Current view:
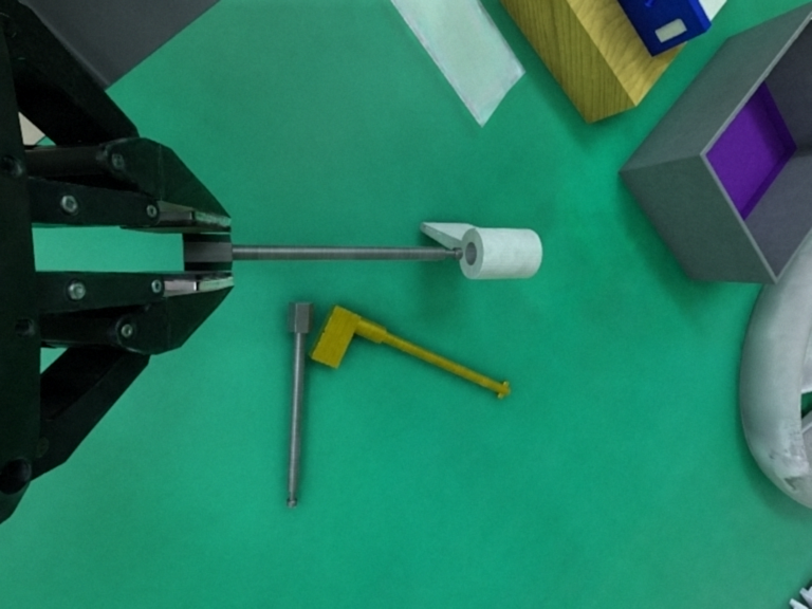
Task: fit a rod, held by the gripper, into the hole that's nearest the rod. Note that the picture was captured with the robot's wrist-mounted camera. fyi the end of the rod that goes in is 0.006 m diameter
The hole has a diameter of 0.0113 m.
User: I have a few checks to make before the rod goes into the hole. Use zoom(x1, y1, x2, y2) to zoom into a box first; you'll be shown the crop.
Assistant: zoom(390, 190, 520, 320)
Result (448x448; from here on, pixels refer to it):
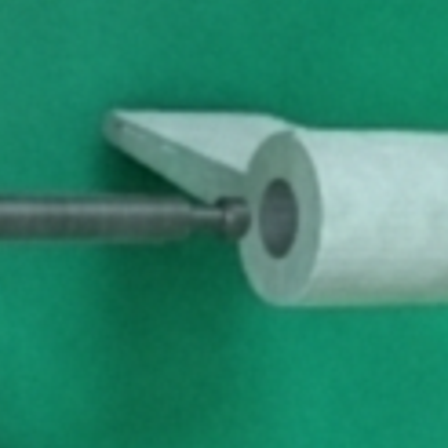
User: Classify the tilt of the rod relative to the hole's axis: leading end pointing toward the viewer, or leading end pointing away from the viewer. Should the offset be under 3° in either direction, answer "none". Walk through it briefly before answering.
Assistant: Leading end at (243, 218)
30 mm back along its center line: (46, 217)
If it were straight, that would be at (37, 218)
The difference has a component of 7.9 px toward the viewer
At about 2.75 px/mm, that's 7.9 / 2.75 = 2.9 mm
Its back end leans asin(2.9 / 30) = 6° that way, so its leading end points away from the viewer
Answer: Away
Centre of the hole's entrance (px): (277, 218)
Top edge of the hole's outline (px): (278, 177)
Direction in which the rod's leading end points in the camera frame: [0.89, -0.05, 0.45]
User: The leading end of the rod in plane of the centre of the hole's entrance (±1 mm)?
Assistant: No
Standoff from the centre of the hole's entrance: 6.3 mm
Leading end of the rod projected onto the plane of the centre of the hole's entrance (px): (284, 218)
